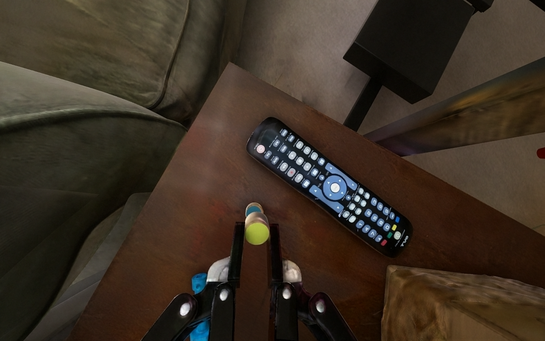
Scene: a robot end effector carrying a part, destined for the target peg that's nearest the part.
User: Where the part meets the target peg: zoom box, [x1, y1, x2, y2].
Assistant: [200, 180, 300, 280]
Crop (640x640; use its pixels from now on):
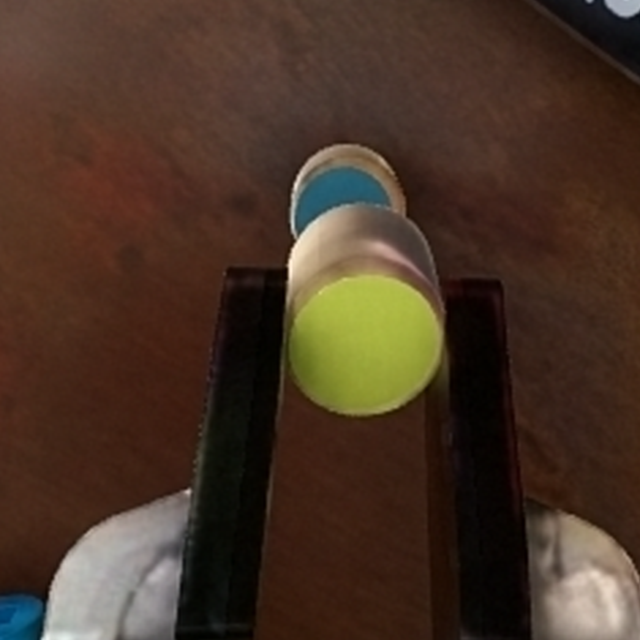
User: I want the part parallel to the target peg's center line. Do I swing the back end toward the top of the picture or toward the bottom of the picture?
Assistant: up
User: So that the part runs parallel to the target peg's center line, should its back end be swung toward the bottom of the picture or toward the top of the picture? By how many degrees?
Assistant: 11° up
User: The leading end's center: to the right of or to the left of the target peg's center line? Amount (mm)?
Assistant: 0.6 mm right
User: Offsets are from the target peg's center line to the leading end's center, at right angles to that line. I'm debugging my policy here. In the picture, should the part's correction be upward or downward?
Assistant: Upward
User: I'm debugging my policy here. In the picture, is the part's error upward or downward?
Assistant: Downward
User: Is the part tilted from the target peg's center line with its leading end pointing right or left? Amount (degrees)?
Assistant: 1° right
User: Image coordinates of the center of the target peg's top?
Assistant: [348, 214]
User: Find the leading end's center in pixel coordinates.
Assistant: [360, 270]
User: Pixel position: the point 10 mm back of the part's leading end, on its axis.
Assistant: [363, 304]
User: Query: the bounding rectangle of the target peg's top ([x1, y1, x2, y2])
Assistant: [290, 156, 405, 272]
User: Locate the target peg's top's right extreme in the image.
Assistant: [406, 213]
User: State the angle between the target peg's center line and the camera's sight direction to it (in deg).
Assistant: 9
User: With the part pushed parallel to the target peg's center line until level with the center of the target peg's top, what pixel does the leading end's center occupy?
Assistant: [352, 225]
